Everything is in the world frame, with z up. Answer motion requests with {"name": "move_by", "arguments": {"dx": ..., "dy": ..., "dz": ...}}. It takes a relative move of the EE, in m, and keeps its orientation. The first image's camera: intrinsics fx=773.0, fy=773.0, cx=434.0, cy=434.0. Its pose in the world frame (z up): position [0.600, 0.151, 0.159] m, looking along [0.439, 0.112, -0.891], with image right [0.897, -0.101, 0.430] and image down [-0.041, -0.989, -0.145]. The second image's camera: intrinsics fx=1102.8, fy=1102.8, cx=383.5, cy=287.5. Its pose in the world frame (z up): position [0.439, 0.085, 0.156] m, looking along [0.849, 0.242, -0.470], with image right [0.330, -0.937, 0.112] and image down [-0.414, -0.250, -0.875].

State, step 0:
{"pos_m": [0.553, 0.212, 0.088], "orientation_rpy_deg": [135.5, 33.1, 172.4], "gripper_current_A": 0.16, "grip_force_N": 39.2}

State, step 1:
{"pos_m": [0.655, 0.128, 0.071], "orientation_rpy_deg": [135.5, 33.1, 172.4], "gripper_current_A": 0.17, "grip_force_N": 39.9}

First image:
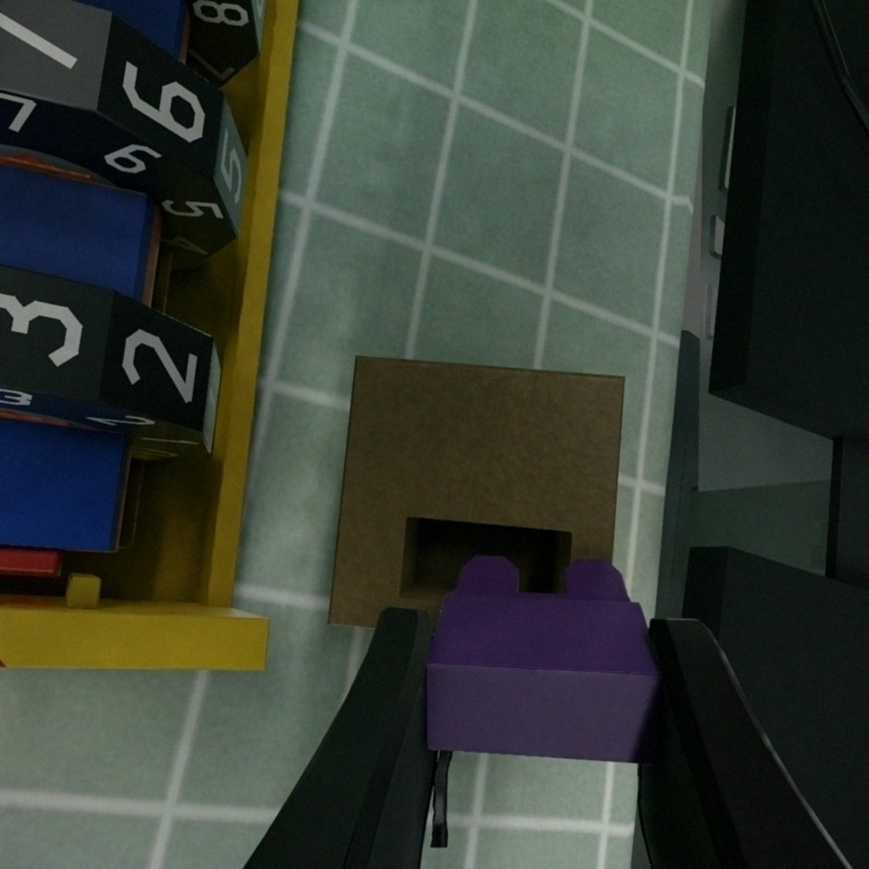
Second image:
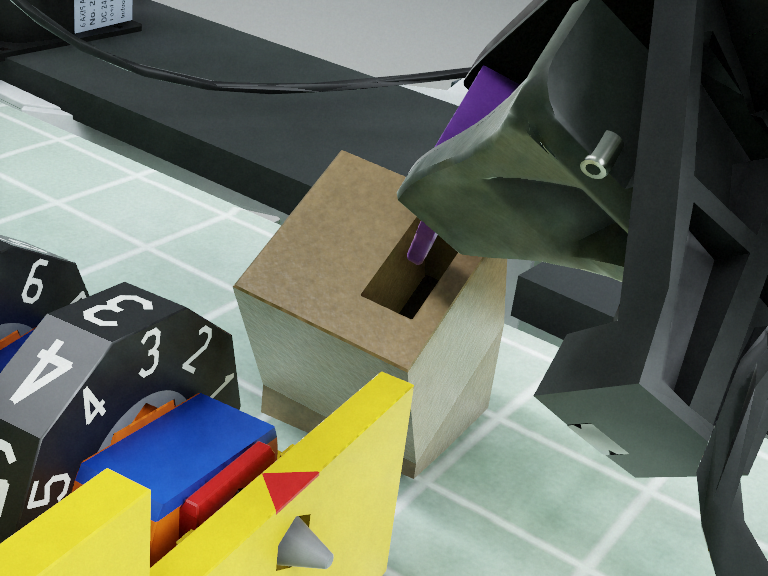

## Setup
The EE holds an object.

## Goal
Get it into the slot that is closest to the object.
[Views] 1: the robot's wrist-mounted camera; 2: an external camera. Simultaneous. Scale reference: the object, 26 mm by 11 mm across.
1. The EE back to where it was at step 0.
{"name": "move_by", "arguments": {"dx": -0.102, "dy": 0.084, "dz": 0.017}}
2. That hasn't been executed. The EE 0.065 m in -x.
{"name": "move_by", "arguments": {"dx": -0.065, "dy": 0.000, "dz": 0.000}}
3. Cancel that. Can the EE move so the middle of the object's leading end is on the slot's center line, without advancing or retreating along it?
{"name": "move_by", "arguments": {"dx": -0.008, "dy": 0.001, "dz": -0.005}}
